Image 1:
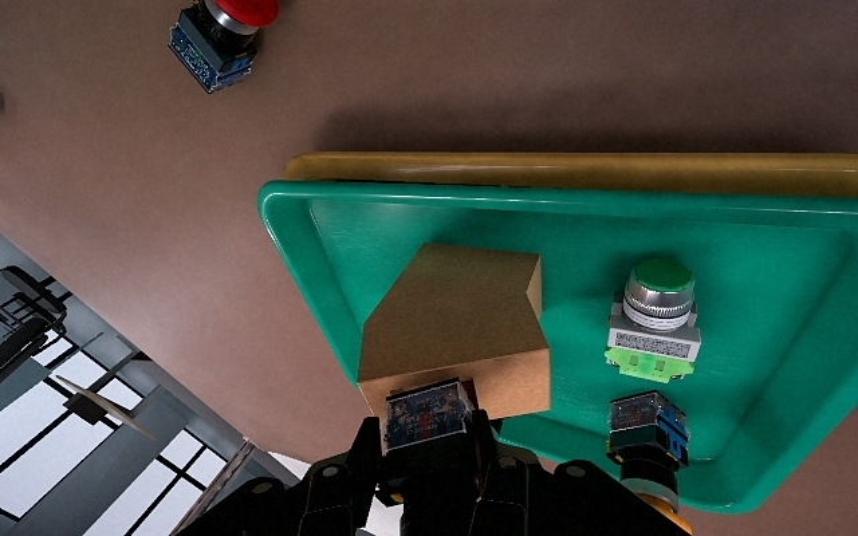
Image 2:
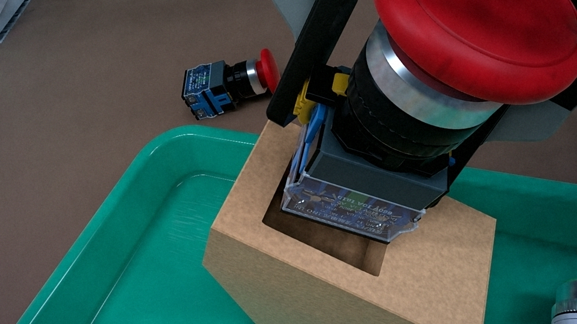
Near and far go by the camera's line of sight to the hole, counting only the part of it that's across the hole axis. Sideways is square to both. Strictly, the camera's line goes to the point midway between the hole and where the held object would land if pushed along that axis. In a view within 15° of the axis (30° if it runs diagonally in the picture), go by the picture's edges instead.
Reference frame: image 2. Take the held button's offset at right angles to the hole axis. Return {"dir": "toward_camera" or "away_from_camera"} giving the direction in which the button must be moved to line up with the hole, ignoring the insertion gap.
{"dir": "toward_camera"}

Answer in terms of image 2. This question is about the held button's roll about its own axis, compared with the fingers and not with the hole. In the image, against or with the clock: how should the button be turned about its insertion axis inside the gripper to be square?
with the clock

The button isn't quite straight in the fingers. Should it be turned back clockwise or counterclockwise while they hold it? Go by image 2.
It should be turned back clockwise, 16 degrees.

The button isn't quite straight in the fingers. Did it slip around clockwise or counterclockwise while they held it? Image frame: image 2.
It slipped around counterclockwise, 16 degrees.

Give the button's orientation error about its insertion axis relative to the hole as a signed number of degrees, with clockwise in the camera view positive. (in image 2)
-9°

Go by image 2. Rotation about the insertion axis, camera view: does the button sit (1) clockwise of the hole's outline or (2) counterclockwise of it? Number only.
2

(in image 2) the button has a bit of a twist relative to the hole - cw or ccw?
ccw
